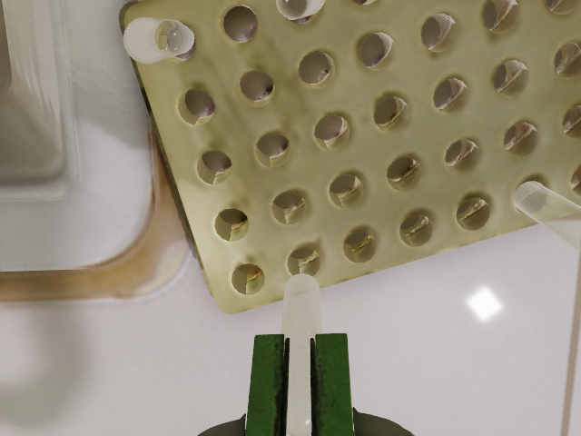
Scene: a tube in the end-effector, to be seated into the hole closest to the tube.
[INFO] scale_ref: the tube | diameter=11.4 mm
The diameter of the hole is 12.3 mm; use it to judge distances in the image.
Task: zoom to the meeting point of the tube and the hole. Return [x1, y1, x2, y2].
[220, 230, 380, 390]
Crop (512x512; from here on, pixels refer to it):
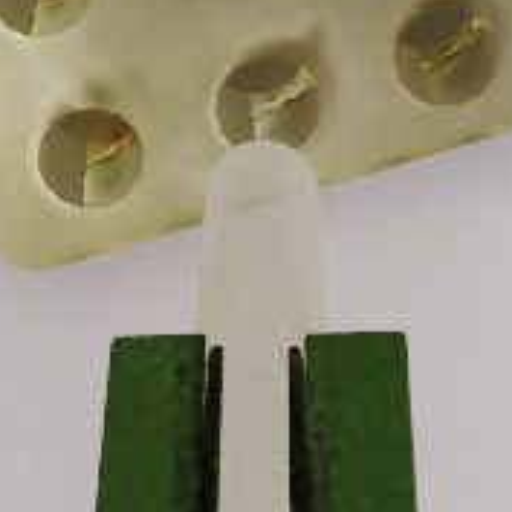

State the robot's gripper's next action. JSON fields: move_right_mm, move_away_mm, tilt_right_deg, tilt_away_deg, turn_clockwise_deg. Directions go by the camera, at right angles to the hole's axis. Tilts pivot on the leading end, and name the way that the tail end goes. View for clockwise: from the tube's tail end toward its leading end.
{"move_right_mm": 2.1, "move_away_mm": 2.0, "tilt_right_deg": 4, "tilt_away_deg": 0, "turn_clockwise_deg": 0}
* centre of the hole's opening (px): (268, 107)
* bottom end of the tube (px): (262, 191)
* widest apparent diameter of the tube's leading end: 112 px
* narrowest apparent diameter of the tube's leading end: 104 px
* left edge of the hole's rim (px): (214, 116)
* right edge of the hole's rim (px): (321, 97)
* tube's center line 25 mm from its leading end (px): (260, 305)
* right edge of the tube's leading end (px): (318, 182)
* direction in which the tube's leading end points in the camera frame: [0.02, -0.30, 0.95]
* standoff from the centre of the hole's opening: 28 mm
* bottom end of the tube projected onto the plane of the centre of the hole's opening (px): (246, 94)
